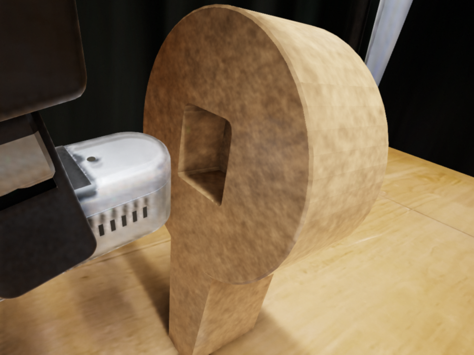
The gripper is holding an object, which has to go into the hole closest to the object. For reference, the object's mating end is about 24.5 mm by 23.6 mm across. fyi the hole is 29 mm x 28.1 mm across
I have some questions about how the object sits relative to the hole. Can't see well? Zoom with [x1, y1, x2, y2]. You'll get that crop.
[50, 40, 320, 310]
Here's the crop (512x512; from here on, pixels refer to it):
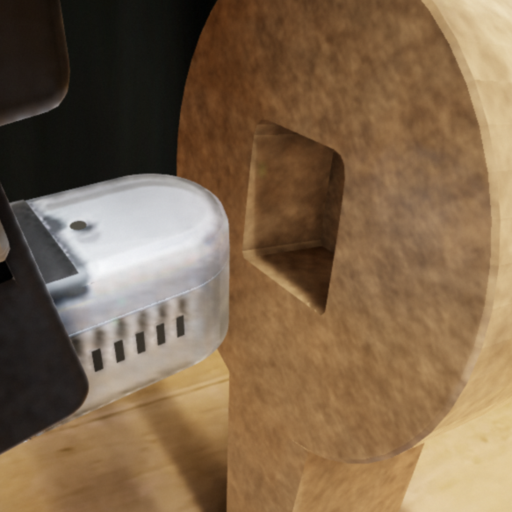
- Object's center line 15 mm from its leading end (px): x=134, y=279
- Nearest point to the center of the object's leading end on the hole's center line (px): x=220, y=220
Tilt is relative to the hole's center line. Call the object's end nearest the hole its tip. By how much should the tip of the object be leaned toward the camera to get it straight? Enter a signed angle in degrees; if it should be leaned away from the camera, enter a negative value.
-3°
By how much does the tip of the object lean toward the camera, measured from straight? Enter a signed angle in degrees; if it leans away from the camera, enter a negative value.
3°
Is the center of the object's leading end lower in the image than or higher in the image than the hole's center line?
Lower
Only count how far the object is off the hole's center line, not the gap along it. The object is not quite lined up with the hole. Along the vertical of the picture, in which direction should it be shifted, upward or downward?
Upward
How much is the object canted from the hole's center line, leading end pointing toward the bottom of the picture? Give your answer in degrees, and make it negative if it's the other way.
-10
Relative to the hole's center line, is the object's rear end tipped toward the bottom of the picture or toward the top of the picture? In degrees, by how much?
10° down
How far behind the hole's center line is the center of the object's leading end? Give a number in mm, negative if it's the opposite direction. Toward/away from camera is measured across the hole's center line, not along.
2
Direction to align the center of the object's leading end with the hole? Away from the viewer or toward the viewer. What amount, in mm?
2 mm toward
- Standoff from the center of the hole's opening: 14 mm
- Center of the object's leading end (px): x=218, y=250
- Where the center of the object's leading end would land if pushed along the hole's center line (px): x=285, y=240
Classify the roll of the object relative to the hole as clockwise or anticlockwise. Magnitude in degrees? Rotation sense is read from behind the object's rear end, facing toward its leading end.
10° clockwise
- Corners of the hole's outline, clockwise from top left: x=255, y=114, x=349, y=156, x=324, y=318, x=241, y=256
